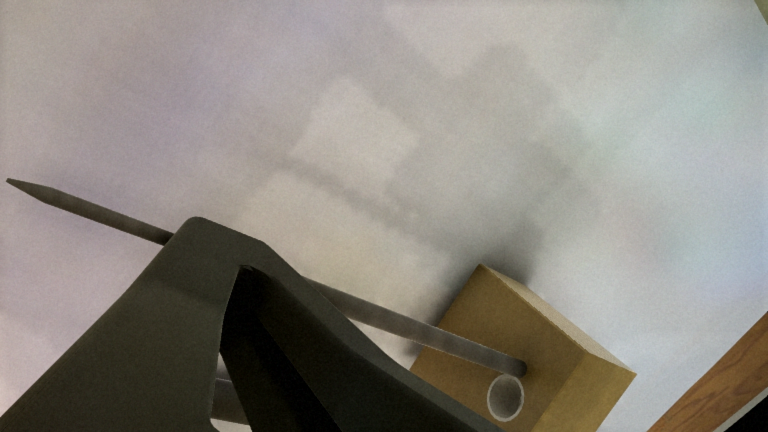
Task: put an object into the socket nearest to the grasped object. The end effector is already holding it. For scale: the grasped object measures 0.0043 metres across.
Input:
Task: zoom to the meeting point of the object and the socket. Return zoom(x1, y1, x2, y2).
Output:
zoom(410, 272, 570, 432)
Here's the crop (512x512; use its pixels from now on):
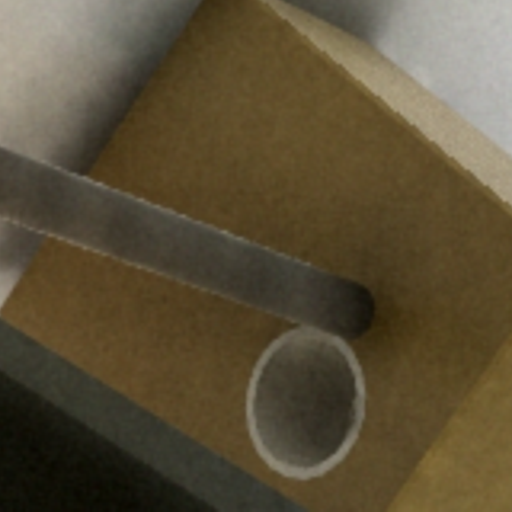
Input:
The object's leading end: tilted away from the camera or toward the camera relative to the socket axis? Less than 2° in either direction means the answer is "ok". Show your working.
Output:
Leading end at (350, 311)
30 mm back along its center line: (78, 210)
If it were straight, that would be at (73, 207)
The difference has a component of 5.3 px toward the camera
At about 10.13 px/mm, that's 5.3 / 10.13 = 0.5 mm
Its rear end leans asin(0.5 / 30) = 1° that way, so its leading end points away from the camera
Final answer: ok
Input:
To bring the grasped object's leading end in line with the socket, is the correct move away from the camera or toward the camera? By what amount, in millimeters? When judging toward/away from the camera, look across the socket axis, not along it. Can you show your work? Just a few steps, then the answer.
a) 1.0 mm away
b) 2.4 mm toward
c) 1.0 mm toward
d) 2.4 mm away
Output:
Leading end at (350, 311), socket at (304, 401)
Gap along the axis ≈ 0.5 mm
Pushed straight in, it lands at (354, 312)
Its miss has a component of 25.4 px toward the camera
Scale that way ≈ 10.59 px/mm
Offset = 25.4 / 10.59 = 2.4 mm
Final answer: d
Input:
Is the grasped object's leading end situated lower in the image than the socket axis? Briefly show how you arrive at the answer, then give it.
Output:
Leading end at (350, 311), socket at (304, 401)
Gap along the axis ≈ 0.5 mm
Pushed straight in, it lands at (354, 312)
Its miss has a component of 100.6 px up in the image
Scale that way ≈ 13.39 px/mm
Offset = 100.6 / 13.39 = 7.5 mm
Final answer: No
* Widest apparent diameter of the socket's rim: 132 px
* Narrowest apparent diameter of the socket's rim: 102 px
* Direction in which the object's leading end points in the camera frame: [0.74, 0.38, 0.55]
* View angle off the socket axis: 40°
